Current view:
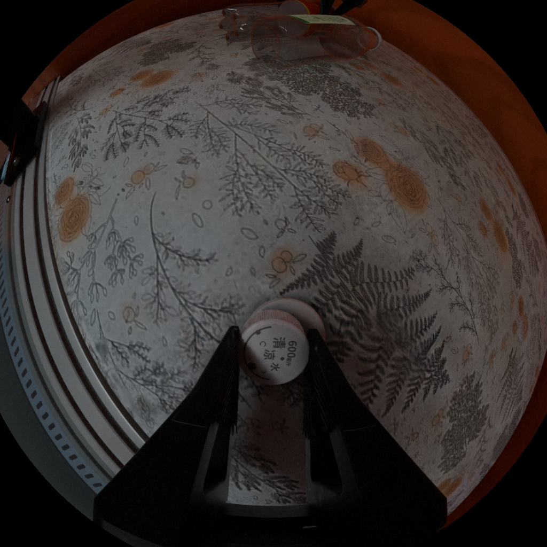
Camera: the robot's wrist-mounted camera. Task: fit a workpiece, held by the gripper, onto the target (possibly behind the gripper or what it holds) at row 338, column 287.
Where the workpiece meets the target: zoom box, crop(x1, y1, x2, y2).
crop(180, 250, 390, 460)
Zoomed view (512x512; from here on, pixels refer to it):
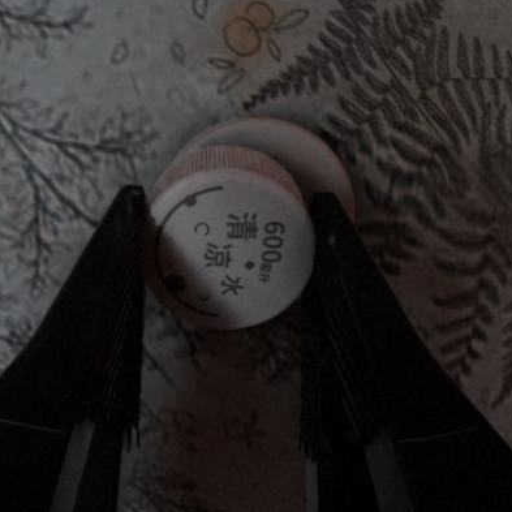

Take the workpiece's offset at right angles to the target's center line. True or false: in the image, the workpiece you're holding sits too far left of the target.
True

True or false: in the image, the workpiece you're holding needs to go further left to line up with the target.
False

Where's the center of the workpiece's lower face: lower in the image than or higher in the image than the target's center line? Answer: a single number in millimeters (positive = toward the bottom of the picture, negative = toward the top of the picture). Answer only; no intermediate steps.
0

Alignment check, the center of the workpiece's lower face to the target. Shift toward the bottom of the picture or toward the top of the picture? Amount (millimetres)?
0 mm

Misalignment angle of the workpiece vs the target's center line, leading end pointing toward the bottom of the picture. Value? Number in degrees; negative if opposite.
-10.5

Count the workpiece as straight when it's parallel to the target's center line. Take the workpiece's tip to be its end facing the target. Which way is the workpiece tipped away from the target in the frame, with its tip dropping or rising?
rising

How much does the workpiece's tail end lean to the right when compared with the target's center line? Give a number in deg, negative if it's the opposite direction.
-3.8
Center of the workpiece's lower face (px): x=225, y=222
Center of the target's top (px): x=261, y=216
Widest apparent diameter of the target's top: 198 px
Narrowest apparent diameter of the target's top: 191 px
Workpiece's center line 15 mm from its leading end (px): x=227, y=254
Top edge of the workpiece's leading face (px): x=225, y=144
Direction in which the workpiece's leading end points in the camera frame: [-0.02, -0.02, 1.00]
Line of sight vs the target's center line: 12.2 deg
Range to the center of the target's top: 10.0 cm
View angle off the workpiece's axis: 19.5 deg
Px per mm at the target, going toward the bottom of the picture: 5.1
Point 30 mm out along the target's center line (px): x=296, y=247
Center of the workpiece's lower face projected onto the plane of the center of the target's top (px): x=223, y=219
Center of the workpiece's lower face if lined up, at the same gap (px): x=264, y=219
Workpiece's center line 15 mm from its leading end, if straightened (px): x=234, y=237
